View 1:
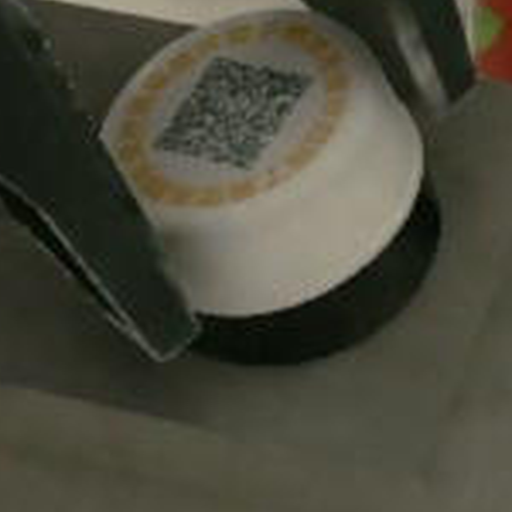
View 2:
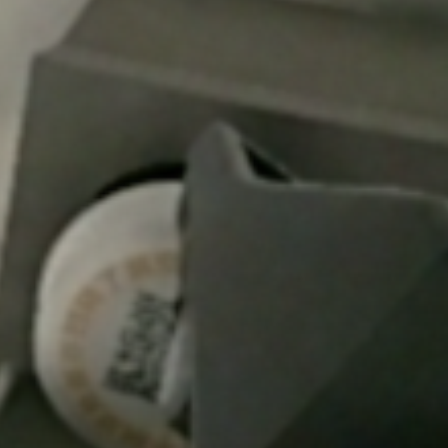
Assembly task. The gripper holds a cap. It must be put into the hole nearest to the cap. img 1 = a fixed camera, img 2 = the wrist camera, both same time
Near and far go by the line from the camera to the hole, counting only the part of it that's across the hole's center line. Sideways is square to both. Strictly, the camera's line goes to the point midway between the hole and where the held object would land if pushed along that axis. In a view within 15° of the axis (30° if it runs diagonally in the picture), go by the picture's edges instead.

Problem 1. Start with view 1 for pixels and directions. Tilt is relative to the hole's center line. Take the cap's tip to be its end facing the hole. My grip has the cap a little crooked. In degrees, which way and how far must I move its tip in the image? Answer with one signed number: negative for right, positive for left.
6°

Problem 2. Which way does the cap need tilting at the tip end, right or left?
Left

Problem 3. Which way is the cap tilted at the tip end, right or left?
Right

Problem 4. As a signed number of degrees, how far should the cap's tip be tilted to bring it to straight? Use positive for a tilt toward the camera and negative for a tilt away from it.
-9°
